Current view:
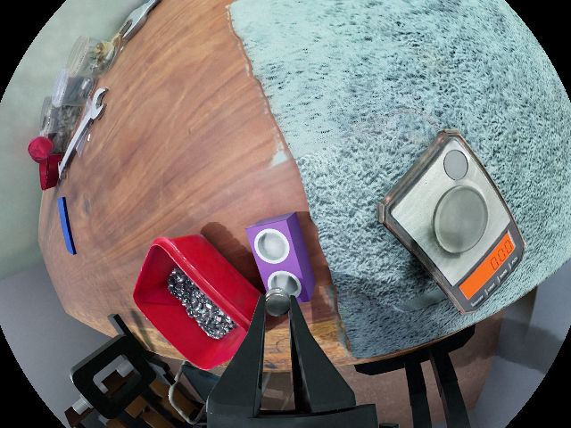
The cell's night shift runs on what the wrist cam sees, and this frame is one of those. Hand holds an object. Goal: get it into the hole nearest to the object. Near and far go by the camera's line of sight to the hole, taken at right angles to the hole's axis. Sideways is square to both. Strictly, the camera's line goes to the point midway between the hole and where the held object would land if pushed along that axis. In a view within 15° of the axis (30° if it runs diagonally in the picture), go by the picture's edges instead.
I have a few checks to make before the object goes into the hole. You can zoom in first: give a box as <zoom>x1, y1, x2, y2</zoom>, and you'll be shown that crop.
<zoom>250, 240, 350, 340</zoom>
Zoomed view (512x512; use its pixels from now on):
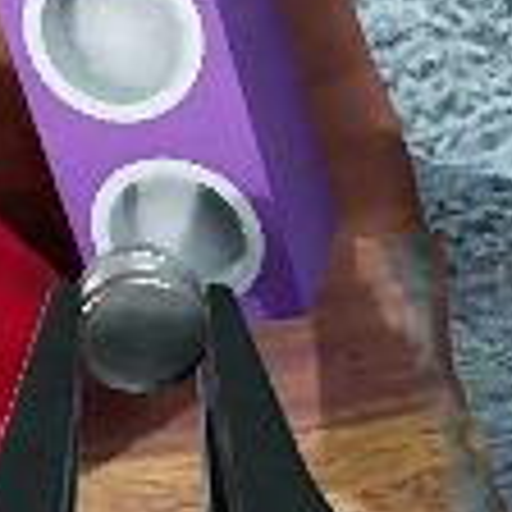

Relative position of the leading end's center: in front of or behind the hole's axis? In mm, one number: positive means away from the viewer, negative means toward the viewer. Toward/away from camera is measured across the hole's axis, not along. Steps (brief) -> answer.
Leading end at (140,297), hole at (175,237)
Gap along the axis ≈ 15.4 mm
Pushed straight in, it lands at (173,240)
Its miss has a component of 3.2 px away from the viewer
Scale that way ≈ 5.58 px/mm
Offset = 3.2 / 5.58 = 0.6 mm
So: 0.6

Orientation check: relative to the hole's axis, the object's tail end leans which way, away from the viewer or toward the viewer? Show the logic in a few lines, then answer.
Leading end at (140,297)
10 mm back along its center line: (142,336)
If it were straight, that would be at (115,340)
The difference has a component of 13.3 px toward the viewer
At about 5.91 px/mm, that's 13.3 / 5.91 = 2.3 mm
Its tail end leans asin(2.3 / 10) = 13° that way, so its leading end points away from the viewer
So: Toward

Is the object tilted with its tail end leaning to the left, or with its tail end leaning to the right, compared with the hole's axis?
Right

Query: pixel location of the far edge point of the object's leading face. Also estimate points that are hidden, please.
(116,346)

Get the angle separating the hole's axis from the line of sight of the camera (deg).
35°

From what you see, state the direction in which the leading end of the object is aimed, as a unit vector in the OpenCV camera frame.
[-0.06, -0.11, 0.99]
